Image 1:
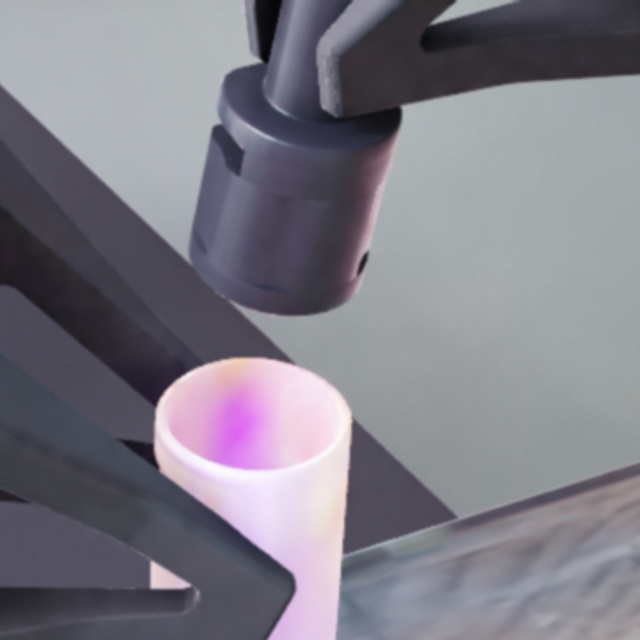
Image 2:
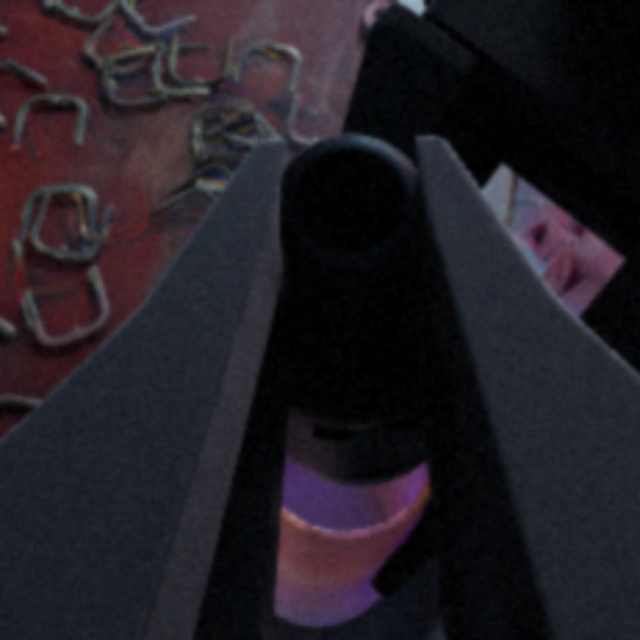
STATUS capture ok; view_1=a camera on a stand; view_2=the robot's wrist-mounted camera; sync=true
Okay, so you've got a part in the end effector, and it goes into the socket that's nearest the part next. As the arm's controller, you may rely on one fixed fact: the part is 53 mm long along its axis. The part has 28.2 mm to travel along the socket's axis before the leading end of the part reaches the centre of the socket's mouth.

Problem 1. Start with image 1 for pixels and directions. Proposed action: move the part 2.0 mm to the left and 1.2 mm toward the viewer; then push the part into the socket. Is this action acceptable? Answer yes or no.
No. Swing the part's top 8 degrees to the left, pivoting on its bottom. Then make that move, and guide it straight in.
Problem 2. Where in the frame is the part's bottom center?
[274, 264]
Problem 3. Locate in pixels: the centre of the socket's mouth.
[253, 415]
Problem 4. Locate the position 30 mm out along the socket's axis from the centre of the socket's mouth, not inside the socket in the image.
[261, 258]
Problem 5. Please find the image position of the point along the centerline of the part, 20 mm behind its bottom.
[298, 158]
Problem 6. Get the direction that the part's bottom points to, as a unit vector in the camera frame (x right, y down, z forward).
[-0.16, 0.73, 0.66]
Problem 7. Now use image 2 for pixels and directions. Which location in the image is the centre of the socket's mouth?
[344, 431]
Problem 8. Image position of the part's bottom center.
[358, 375]
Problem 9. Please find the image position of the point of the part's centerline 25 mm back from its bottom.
[355, 307]
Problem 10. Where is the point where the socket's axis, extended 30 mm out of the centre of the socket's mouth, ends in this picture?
[364, 352]
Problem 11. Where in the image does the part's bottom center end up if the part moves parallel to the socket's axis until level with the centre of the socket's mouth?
[341, 446]
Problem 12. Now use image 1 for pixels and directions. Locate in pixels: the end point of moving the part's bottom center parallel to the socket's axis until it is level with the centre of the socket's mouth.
[266, 411]
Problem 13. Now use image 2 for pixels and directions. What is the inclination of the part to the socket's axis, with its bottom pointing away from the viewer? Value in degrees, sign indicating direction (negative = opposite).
6
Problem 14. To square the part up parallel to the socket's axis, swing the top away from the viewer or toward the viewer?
Away
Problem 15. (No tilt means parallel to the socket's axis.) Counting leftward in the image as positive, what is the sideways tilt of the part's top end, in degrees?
5°
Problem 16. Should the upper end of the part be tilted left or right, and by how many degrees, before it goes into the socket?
Right, 5 degrees
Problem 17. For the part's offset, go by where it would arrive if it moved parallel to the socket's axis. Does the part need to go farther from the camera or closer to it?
Farther from the camera, by 2.4 mm.
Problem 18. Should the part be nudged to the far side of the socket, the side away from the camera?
Yes
